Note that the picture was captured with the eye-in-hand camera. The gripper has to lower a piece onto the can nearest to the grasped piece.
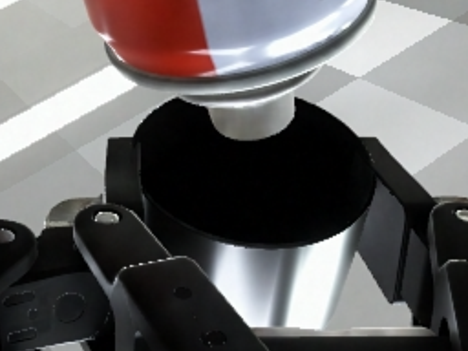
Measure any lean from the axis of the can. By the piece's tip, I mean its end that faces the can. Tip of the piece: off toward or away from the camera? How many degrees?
Toward, 3°

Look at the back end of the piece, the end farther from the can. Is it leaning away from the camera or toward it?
Away

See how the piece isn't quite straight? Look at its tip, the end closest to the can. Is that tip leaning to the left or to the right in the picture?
Right

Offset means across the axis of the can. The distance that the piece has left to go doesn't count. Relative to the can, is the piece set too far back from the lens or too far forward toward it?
Too far back from the lens, 2 mm.

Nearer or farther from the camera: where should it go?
nearer

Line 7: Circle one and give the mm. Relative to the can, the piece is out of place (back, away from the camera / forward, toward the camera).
Back, away from the camera, 2 mm

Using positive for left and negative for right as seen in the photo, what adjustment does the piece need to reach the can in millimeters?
-3 mm

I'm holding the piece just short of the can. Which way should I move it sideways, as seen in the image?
Right.
